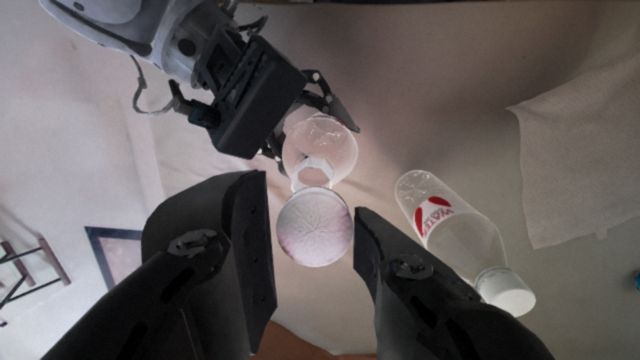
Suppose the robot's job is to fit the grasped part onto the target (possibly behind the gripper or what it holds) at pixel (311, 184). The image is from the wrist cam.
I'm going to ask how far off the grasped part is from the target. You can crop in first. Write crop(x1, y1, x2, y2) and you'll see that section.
crop(250, 140, 390, 280)
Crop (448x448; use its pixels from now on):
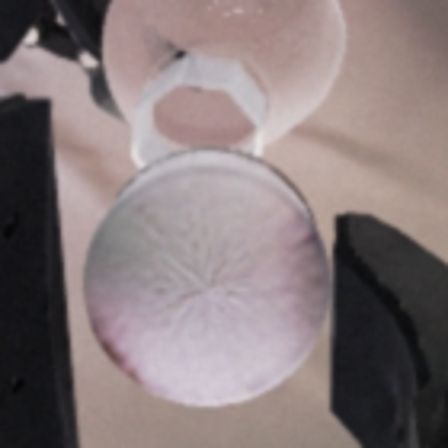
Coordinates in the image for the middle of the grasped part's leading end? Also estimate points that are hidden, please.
[209, 254]
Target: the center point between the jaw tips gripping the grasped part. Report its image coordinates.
[208, 245]
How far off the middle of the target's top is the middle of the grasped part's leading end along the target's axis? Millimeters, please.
33.9 mm
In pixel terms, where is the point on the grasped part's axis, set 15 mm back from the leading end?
[206, 284]
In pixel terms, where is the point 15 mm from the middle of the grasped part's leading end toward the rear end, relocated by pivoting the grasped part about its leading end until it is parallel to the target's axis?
[199, 314]
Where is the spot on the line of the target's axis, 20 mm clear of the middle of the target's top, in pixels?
[183, 188]
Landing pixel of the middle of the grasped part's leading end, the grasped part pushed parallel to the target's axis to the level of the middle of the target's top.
[226, 163]
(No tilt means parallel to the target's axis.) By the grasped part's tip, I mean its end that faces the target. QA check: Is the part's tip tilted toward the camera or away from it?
The tip is tilted 17° away from the camera.
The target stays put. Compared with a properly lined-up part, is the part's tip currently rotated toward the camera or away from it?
The tip is rotated 17° away from the camera.
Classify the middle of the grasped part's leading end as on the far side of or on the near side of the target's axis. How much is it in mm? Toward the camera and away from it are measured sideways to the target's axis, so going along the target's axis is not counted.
Far side, 2.8 mm
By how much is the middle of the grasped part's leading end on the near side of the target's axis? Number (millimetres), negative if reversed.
-2.8
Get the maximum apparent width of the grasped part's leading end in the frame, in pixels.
219 px
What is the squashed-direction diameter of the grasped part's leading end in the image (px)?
214 px
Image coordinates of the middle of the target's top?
[196, 143]
